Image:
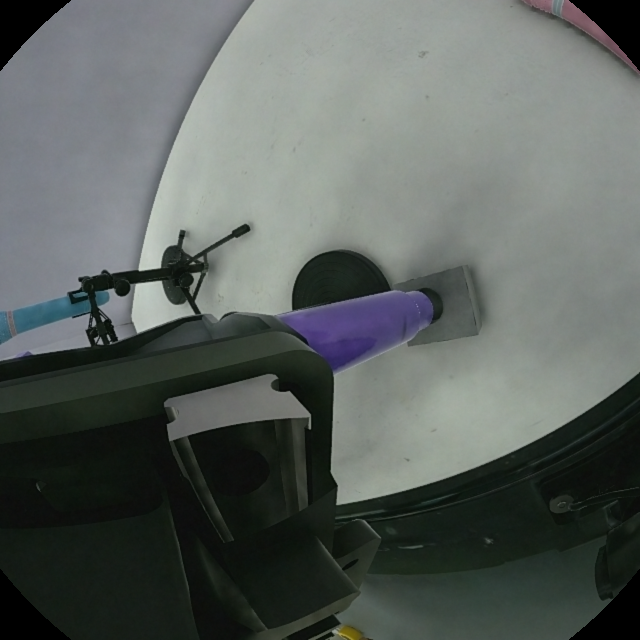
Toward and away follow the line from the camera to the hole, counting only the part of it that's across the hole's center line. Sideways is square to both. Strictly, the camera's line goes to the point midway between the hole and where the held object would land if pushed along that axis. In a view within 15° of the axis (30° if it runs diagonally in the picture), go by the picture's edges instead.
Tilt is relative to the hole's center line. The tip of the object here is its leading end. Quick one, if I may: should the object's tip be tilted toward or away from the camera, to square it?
Away
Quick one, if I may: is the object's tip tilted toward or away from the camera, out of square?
Toward
